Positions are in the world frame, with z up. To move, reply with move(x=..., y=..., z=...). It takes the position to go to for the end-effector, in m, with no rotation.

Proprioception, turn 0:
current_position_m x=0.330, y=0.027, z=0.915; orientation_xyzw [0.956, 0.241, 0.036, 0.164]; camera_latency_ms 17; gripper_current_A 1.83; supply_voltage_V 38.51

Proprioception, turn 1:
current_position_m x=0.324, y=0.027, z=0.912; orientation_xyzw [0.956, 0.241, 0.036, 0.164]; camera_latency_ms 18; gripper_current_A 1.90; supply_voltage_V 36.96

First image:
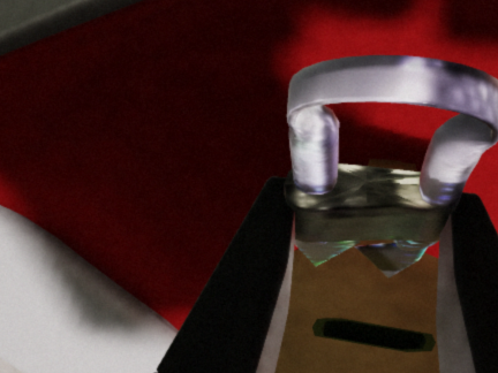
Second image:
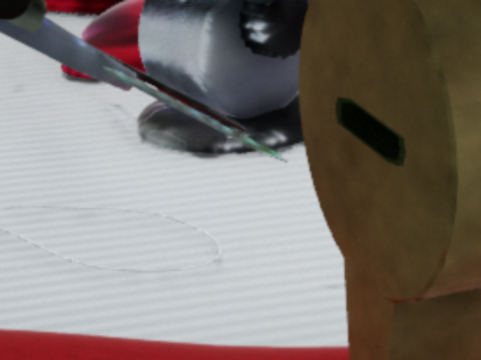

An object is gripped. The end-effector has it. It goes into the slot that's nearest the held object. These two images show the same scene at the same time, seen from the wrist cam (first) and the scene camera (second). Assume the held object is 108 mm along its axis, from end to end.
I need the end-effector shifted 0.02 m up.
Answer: move(x=0.324, y=0.027, z=0.932)
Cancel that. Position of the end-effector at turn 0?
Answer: x=0.330, y=0.027, z=0.915
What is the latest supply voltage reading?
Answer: 36.96 V
